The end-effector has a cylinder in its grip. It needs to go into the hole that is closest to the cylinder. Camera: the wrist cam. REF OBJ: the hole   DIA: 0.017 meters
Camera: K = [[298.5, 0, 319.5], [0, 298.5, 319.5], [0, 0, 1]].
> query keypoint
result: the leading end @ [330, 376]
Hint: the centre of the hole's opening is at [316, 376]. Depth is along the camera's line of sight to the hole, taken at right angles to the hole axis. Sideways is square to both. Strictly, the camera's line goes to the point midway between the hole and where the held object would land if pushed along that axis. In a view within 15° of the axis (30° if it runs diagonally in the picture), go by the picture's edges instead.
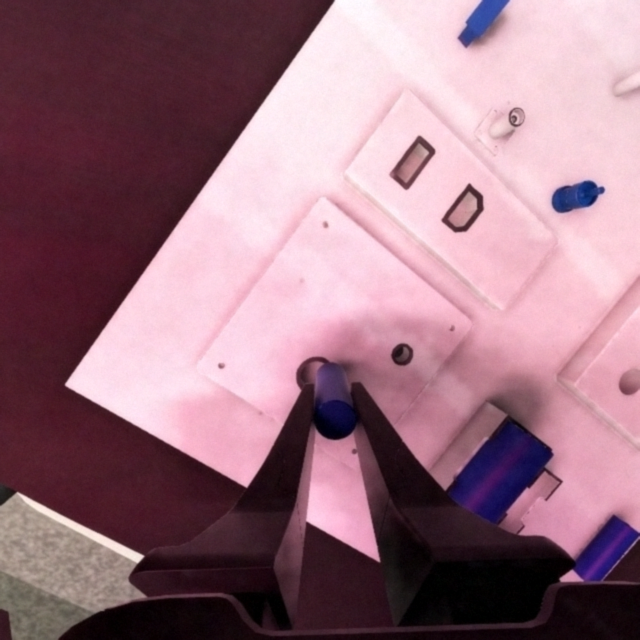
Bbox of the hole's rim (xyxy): [300, 361, 331, 391]
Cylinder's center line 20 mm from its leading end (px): [332, 390]
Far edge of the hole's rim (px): [321, 390]
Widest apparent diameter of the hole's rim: 32 px
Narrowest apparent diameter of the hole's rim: 29 px
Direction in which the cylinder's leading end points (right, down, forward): [0.01, -0.14, 0.99]
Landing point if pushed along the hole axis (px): [330, 374]
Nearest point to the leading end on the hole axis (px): [316, 378]
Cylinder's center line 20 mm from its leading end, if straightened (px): [337, 391]

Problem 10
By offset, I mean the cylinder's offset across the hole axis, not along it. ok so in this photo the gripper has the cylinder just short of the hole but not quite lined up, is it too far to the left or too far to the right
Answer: too far to the right

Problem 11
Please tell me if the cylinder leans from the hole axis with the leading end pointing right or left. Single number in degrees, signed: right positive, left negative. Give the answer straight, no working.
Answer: 6

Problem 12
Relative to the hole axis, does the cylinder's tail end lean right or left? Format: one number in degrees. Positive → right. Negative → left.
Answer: -6

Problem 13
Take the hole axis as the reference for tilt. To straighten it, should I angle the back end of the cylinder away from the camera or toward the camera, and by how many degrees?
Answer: Away from the camera, 4 degrees

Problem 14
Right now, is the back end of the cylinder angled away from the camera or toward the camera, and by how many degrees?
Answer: Toward the camera, 4 degrees
